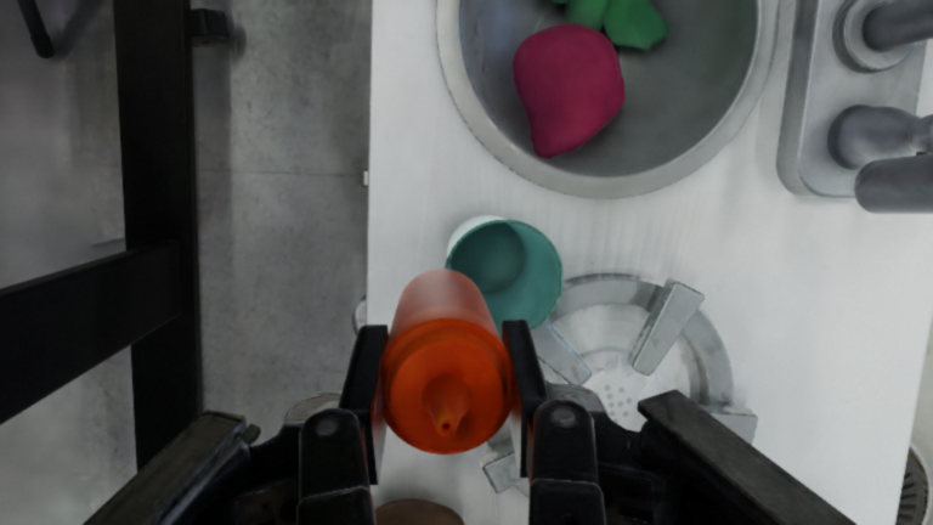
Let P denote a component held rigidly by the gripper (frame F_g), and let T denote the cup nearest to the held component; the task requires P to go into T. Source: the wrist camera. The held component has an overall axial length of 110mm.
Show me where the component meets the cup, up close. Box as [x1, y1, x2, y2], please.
[370, 120, 770, 520]
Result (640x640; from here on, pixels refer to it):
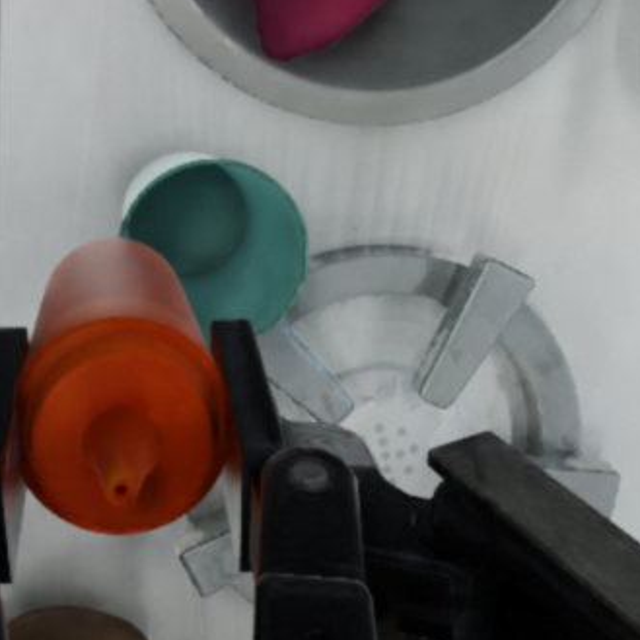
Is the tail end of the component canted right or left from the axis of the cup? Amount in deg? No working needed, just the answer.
left, 0.8°
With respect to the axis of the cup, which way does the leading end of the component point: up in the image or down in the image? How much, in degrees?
down, 1.3°
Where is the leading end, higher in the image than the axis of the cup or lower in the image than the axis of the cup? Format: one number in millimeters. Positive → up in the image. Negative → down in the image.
-11.5
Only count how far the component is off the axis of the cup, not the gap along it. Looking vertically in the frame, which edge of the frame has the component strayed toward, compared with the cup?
The bottom edge
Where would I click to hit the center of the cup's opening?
(213, 256)
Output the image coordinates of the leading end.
(113, 305)
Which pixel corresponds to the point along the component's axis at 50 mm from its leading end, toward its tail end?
(117, 365)
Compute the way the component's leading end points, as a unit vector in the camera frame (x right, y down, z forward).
[-0.06, -0.14, 0.99]
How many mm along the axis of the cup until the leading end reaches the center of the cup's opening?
Can't tell exactly from nearly end-on: roughly 0 to 19 mm. A look from the side would settle it.
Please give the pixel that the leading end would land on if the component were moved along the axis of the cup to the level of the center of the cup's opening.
(113, 303)
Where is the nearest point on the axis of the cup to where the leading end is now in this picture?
(214, 257)
